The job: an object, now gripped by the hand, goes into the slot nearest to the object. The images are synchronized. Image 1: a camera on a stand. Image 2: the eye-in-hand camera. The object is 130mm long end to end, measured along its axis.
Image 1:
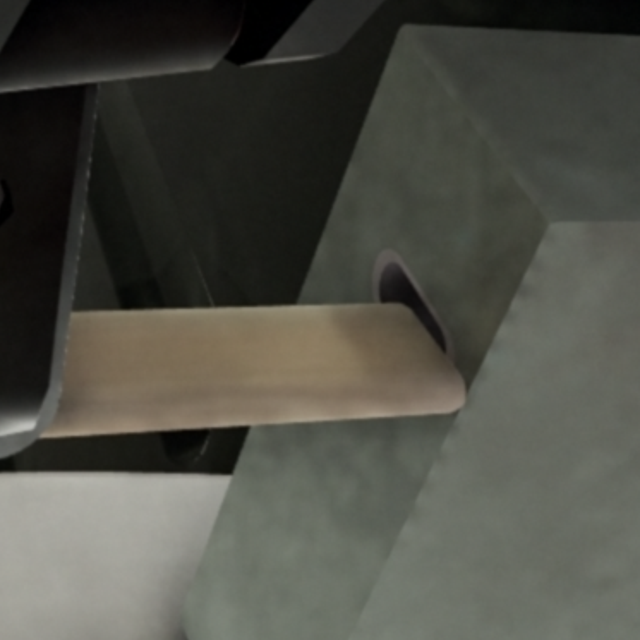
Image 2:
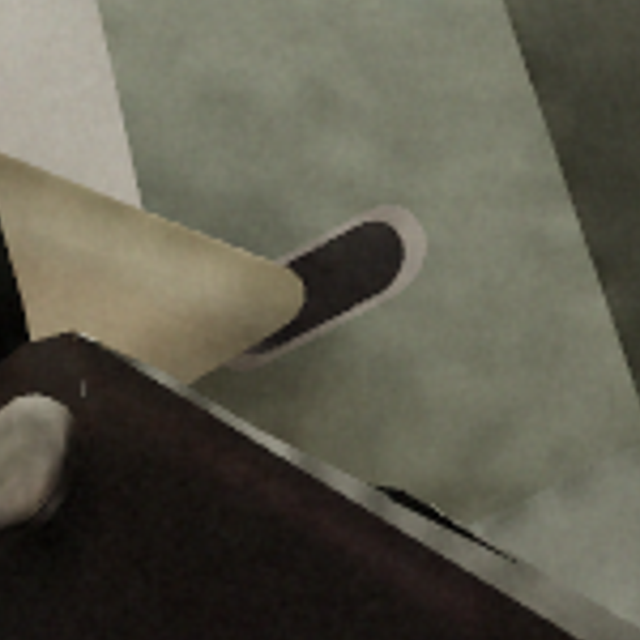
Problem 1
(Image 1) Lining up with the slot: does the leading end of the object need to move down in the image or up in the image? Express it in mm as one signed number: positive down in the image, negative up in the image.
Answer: -3.8
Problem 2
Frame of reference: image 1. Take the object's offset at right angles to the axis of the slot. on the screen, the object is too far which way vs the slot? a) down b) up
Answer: a
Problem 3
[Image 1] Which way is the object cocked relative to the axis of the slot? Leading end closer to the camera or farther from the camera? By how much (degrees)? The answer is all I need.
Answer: 8 deg farther
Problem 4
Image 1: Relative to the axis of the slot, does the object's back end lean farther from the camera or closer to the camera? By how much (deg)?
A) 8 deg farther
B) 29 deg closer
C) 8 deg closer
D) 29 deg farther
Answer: C
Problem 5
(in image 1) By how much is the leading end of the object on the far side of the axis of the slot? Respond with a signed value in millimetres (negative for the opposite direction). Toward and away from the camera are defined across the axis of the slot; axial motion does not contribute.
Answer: -5.4
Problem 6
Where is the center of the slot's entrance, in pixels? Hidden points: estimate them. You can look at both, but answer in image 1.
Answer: [411, 319]
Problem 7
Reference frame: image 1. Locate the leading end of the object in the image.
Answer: [431, 356]
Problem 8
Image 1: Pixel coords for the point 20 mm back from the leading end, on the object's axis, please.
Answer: [264, 362]
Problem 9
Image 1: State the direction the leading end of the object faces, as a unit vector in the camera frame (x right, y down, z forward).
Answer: [0.86, 0.00, 0.50]
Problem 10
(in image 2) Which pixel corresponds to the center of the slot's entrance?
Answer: [315, 287]
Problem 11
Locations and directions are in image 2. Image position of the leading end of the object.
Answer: [234, 332]
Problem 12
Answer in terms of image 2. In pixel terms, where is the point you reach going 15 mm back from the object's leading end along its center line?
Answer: [104, 285]
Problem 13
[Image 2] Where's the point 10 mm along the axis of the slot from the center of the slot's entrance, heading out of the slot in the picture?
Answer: [241, 235]
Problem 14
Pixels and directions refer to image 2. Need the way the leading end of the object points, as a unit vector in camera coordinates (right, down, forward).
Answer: [0.59, 0.37, 0.71]
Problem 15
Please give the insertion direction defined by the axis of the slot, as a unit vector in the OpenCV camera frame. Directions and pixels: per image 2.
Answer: [0.54, 0.50, 0.68]
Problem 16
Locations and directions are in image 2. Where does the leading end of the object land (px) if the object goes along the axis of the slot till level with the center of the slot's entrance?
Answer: [242, 337]
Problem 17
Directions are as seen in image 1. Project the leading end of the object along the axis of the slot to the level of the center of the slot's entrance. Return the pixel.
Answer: [441, 356]
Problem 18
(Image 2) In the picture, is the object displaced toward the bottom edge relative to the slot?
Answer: Yes
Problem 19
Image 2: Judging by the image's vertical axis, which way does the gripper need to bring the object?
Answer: Up
